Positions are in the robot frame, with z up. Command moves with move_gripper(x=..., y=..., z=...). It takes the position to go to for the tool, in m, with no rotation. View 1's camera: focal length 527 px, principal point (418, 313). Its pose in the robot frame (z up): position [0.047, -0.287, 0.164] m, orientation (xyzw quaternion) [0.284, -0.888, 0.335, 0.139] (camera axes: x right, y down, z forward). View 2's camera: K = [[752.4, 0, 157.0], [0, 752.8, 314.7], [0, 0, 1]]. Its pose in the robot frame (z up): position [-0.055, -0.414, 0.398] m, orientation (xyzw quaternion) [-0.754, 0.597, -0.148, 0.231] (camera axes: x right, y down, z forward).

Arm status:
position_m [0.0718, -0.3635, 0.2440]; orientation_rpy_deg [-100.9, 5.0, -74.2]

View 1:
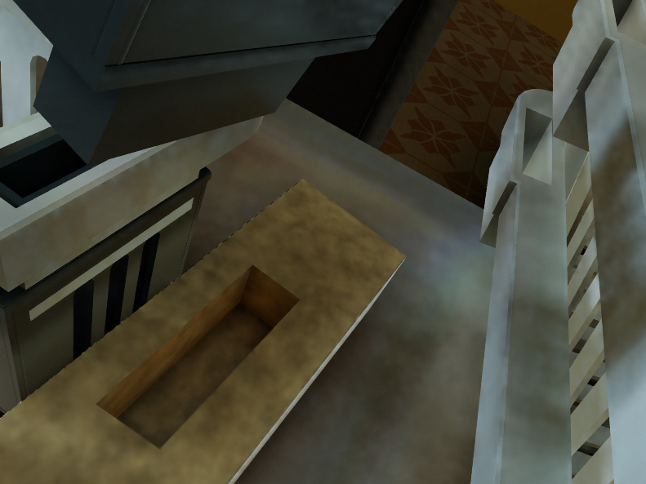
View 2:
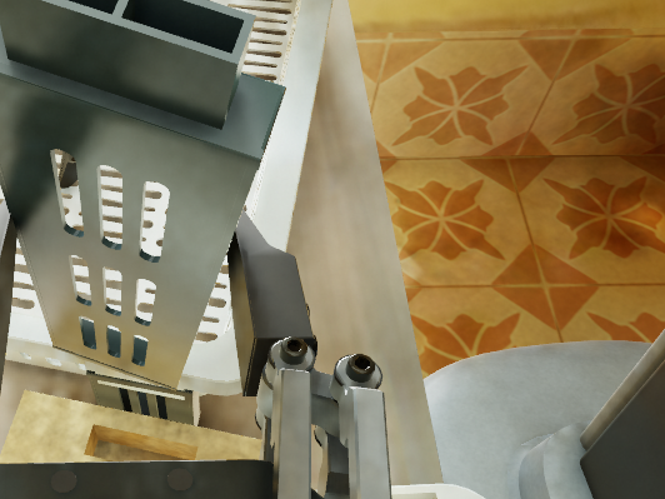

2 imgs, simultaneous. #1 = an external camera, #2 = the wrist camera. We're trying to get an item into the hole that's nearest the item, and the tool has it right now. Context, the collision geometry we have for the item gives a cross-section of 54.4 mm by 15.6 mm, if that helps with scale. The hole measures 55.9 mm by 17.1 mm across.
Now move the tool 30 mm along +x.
move_gripper(x=0.1018, y=-0.3635, z=0.2440)
